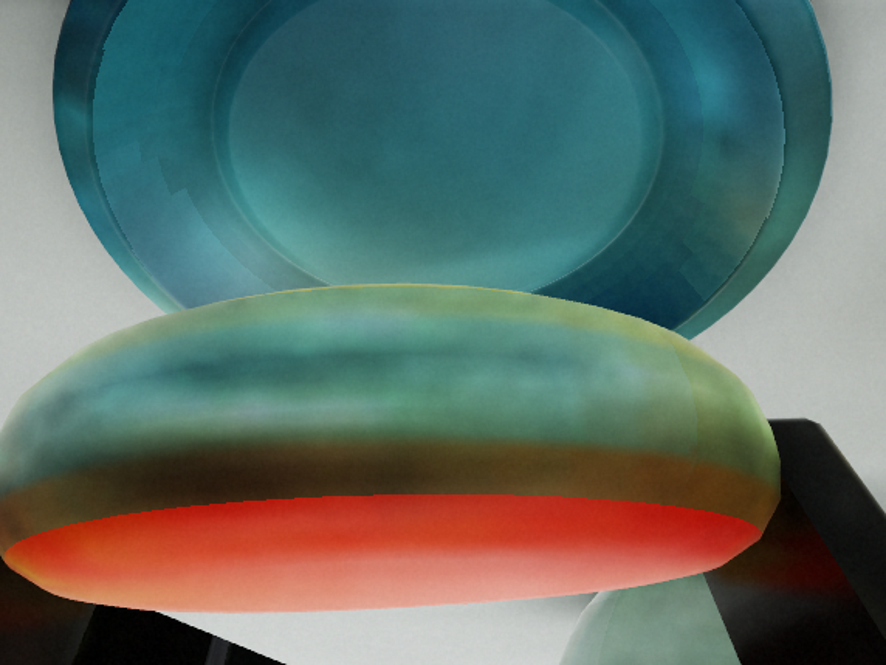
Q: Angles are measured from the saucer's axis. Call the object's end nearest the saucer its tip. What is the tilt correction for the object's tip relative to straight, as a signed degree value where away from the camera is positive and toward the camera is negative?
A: +9°

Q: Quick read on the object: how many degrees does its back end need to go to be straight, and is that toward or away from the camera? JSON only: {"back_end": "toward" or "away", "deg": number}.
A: {"back_end": "toward", "deg": 9}

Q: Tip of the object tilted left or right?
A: Left

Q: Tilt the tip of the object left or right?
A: Right
